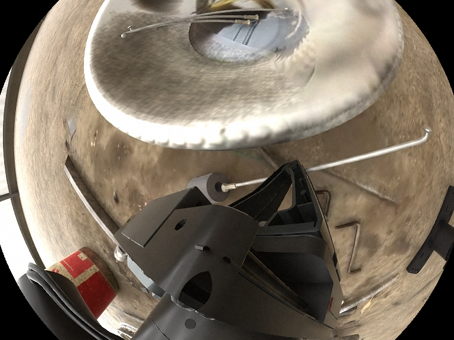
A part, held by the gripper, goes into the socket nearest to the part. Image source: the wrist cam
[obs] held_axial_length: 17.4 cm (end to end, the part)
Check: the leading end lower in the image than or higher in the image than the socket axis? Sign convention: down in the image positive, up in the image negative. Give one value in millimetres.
1.5
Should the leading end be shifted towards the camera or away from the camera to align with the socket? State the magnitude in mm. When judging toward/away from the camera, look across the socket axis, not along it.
Towards, 4.4 mm
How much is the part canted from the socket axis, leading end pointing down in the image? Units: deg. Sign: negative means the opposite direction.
0.9
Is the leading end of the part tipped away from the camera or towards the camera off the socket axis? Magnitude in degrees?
Towards, 0.2 degrees
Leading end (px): (223, 187)
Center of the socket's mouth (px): (219, 187)
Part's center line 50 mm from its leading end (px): (264, 179)
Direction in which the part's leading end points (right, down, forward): [-0.65, 0.20, 0.73]
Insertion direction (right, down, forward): [-0.65, 0.19, 0.74]
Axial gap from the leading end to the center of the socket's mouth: 1.7 mm
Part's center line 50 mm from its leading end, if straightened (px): (264, 180)
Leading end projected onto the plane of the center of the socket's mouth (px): (222, 187)
